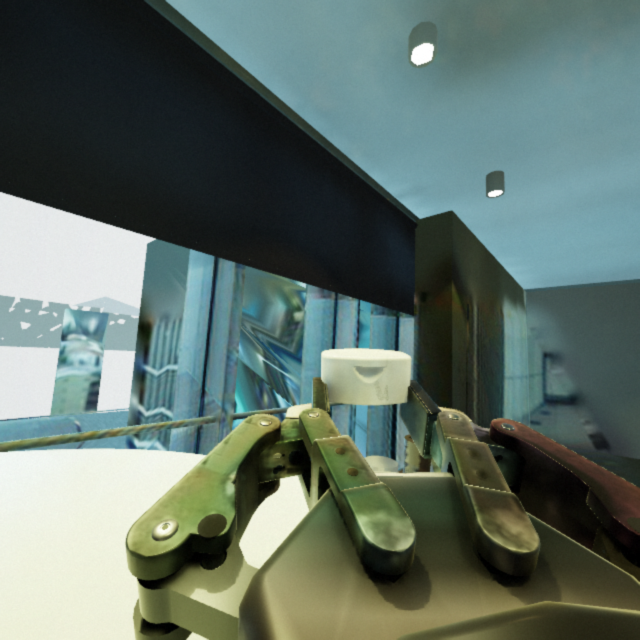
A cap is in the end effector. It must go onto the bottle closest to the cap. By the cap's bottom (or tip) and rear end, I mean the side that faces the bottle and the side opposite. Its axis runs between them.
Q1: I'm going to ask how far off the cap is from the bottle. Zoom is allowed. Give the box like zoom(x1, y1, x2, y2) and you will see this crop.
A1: zoom(260, 310, 430, 480)
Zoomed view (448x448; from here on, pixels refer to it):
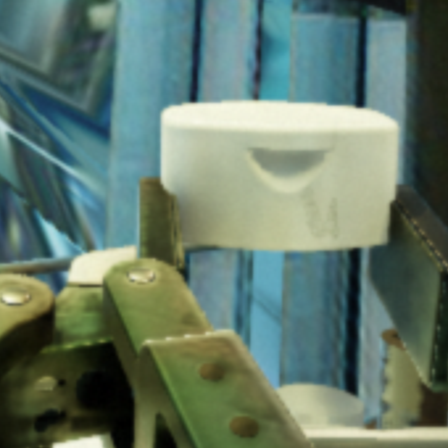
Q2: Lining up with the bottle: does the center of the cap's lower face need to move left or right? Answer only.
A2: Right
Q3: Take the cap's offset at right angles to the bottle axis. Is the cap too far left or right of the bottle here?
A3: left
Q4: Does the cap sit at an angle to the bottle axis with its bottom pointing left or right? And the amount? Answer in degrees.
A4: 1° left
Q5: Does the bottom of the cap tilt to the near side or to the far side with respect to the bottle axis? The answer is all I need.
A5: Far side
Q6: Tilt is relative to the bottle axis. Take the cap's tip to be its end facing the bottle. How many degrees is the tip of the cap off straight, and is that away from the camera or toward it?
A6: 10°, away from the camera
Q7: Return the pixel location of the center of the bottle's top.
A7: (317, 398)
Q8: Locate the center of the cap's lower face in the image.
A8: (274, 227)
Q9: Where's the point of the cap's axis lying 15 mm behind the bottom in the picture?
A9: (276, 153)
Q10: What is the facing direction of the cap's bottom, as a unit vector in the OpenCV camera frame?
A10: [-0.02, 1.00, 0.06]
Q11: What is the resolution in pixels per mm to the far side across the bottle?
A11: 1.7
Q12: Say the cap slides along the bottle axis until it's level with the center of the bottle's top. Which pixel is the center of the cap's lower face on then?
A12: (270, 394)
